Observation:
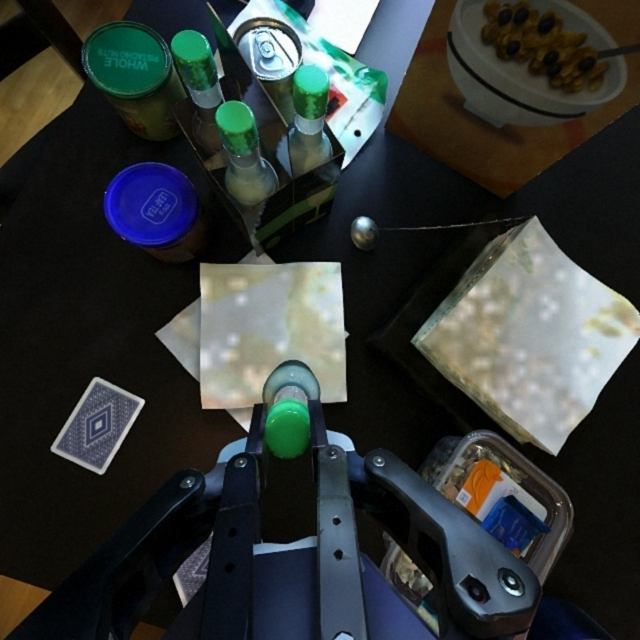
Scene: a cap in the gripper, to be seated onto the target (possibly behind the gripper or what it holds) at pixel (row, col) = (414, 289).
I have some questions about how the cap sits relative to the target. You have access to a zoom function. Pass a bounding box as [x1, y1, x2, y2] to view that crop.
[240, 370, 340, 470]
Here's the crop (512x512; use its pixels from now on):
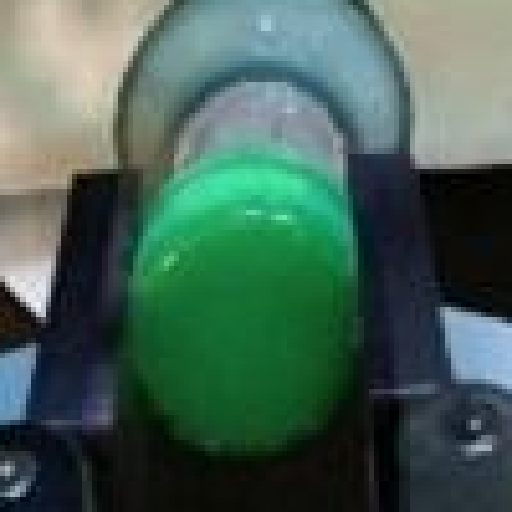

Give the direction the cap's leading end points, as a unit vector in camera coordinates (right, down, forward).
[-0.08, -0.03, 1.00]

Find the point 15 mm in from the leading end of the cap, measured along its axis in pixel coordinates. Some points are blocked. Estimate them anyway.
[247, 314]

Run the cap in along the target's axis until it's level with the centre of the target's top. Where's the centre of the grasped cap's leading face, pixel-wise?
[254, 250]

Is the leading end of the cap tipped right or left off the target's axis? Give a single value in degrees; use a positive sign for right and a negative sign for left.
0.9

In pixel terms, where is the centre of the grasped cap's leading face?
[253, 255]

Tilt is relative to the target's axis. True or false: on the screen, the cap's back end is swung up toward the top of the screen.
False

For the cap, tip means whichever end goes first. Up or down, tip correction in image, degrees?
Down 7.4°

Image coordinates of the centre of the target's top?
[253, 228]

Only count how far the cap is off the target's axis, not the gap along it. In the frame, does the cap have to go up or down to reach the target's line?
It has to go up in the frame.

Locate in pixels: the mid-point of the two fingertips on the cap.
[249, 233]

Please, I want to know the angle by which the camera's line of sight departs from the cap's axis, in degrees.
21.9 deg
